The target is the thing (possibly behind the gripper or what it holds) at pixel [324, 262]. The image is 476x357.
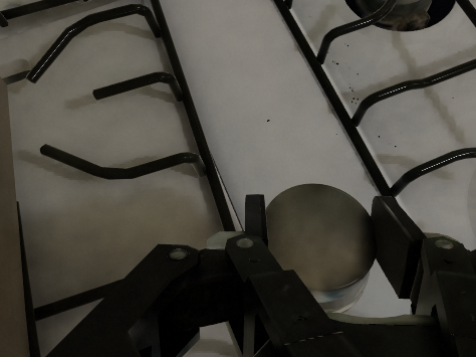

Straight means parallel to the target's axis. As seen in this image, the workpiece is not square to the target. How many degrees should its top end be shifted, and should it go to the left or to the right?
4 degrees, to the left
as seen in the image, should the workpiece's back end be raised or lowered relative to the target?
it should be lowered.
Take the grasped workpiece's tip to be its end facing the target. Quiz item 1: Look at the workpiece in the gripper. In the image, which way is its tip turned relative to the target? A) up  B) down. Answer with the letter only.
B
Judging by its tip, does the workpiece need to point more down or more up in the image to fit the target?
up
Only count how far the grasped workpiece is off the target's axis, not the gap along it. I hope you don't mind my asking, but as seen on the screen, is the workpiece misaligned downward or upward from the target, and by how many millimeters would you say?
Upward, 4.0 mm
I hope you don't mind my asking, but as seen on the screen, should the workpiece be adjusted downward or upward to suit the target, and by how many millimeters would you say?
Downward, 4.0 mm
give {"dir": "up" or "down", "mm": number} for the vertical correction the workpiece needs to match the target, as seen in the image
{"dir": "down", "mm": 4.0}
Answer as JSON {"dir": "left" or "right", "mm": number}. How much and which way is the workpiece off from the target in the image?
{"dir": "left", "mm": 6.1}
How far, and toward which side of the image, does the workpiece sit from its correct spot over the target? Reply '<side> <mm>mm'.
left 6.1mm
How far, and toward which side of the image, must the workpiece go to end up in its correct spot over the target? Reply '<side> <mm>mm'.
right 6.1mm
